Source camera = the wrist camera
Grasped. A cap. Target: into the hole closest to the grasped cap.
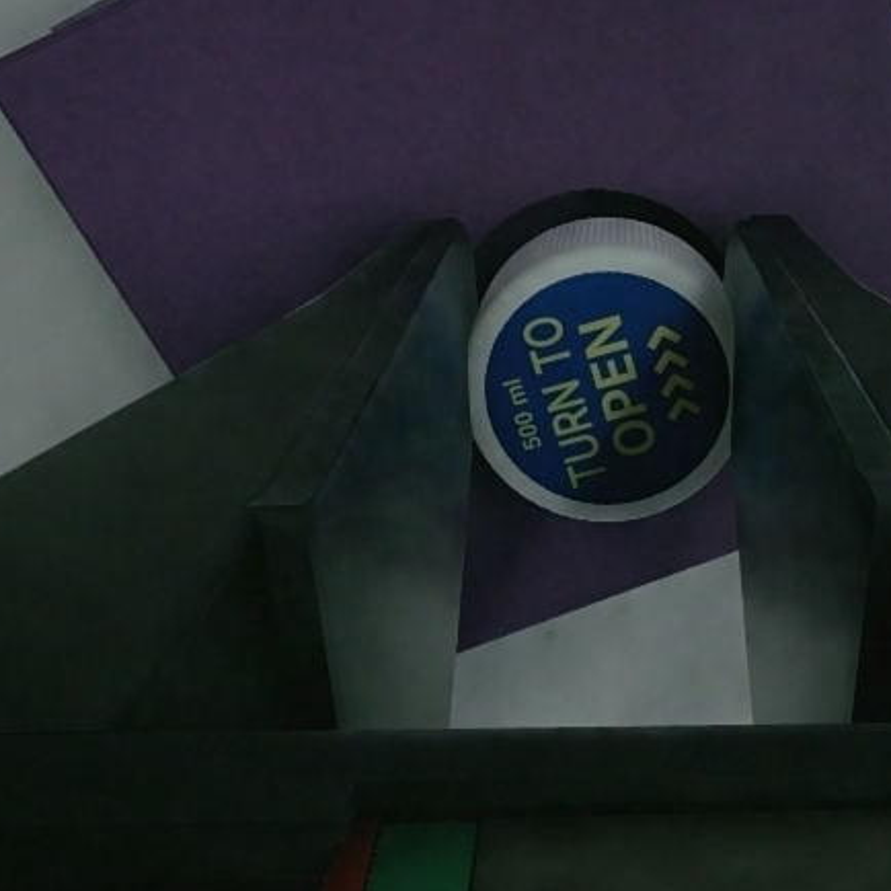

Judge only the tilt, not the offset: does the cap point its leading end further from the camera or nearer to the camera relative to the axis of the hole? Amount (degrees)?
Further, 6 degrees
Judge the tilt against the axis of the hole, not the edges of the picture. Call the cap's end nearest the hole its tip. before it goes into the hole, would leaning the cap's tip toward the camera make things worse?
no
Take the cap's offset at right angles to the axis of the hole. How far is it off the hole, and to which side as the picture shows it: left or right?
1.2 mm to the right
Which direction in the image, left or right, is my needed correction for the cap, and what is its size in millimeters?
Left, 1.2 mm
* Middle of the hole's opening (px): [597, 333]
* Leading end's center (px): [607, 348]
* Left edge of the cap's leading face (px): [474, 346]
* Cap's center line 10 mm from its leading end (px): [607, 374]
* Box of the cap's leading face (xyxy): [475, 217, 739, 471]
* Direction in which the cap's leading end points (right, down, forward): [-0.02, -0.31, 0.95]
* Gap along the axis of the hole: 4.1 mm
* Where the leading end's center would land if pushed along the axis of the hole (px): [607, 335]
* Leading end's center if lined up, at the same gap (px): [596, 347]
